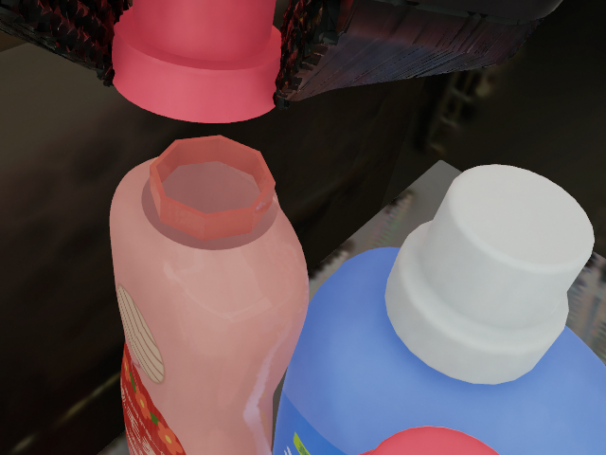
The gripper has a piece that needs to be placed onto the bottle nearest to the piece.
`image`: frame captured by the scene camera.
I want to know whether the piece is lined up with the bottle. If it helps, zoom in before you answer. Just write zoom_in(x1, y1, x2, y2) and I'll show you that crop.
zoom_in(60, 0, 400, 340)
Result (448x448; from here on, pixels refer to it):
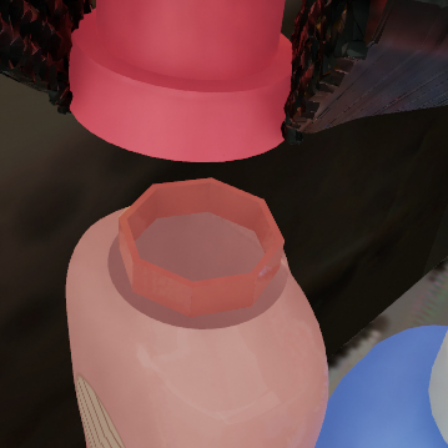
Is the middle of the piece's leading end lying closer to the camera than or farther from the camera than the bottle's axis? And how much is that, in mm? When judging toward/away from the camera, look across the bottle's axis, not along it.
Farther, 0.5 mm
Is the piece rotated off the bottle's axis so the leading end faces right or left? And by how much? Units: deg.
Left, 1°
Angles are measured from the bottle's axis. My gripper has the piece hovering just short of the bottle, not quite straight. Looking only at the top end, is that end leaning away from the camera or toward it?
Away from the camera.
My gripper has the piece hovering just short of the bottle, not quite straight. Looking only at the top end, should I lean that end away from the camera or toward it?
Toward the camera.
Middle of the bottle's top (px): (202, 228)
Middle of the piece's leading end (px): (183, 104)
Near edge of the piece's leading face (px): (178, 161)
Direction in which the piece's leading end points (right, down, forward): [-0.17, 0.77, 0.62]
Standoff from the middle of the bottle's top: 26.5 mm
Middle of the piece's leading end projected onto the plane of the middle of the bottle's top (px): (177, 225)
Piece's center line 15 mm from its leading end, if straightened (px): (188, 19)
